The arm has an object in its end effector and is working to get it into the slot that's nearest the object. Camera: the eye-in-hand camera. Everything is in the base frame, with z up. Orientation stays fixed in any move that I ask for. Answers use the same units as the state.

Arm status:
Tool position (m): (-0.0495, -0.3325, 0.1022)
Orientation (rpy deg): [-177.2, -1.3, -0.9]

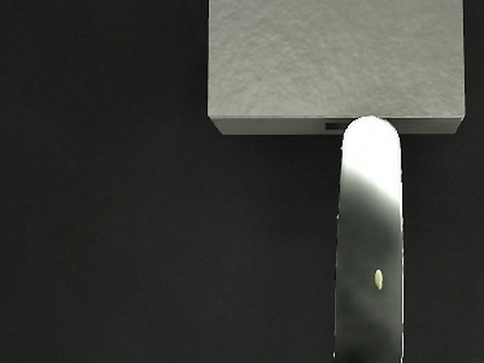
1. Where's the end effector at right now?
(-0.0495, -0.3325, 0.1022)
